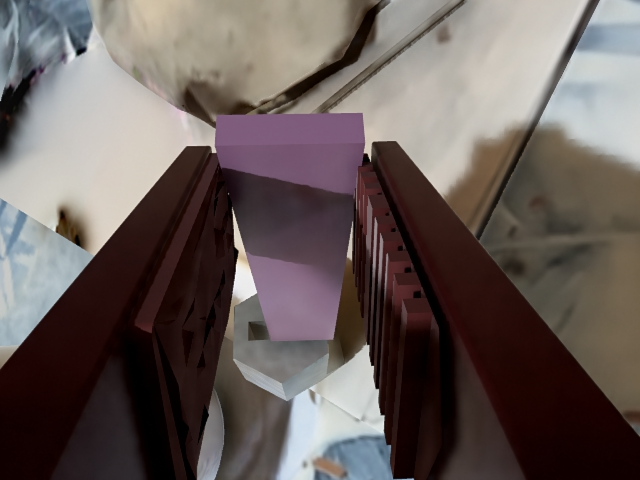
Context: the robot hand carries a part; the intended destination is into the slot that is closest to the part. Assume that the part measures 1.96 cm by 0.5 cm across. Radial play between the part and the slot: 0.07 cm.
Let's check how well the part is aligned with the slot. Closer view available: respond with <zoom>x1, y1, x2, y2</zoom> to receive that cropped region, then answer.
<zoom>220, 240, 430, 450</zoom>
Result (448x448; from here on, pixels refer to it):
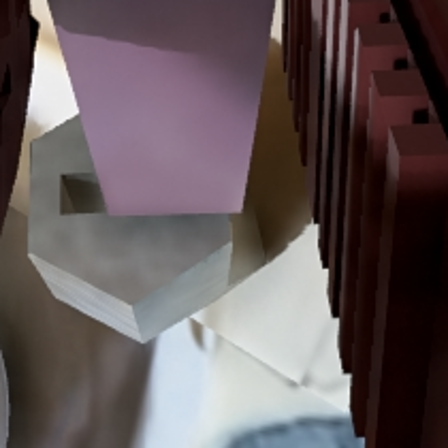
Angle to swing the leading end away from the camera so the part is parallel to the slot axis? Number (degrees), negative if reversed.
0
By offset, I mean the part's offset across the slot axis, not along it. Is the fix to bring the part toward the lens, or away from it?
Away from the lens, 3.0 mm.
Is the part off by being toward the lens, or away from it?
Toward the lens, 3.0 mm.
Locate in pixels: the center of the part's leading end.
[175, 197]
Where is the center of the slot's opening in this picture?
[129, 190]
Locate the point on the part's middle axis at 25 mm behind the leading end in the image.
[172, 145]
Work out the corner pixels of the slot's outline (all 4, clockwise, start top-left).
[60, 174], [196, 166], [198, 207], [60, 214]
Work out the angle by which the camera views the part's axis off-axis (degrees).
15
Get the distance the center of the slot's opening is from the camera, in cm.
16.4 cm
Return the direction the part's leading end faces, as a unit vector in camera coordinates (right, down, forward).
[-0.02, 0.43, 0.90]
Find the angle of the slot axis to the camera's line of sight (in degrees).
16
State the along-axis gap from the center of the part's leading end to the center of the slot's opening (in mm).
3.0
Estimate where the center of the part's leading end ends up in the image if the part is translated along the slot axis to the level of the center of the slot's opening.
[175, 202]
